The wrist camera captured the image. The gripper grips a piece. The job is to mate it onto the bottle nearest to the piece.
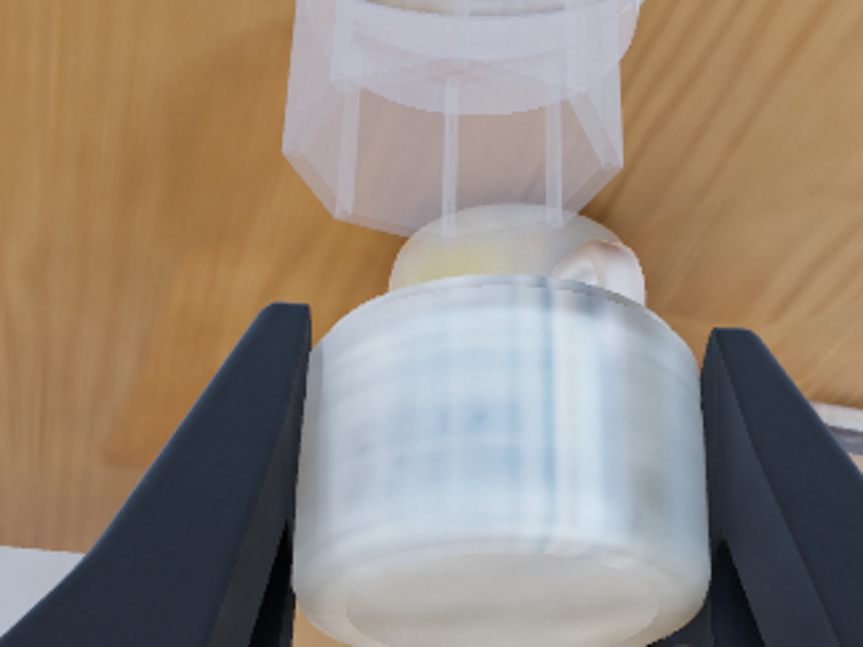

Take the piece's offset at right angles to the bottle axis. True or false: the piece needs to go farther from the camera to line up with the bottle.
False
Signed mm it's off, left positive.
-3.7 mm
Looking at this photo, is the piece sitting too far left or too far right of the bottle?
It's sitting too far right.
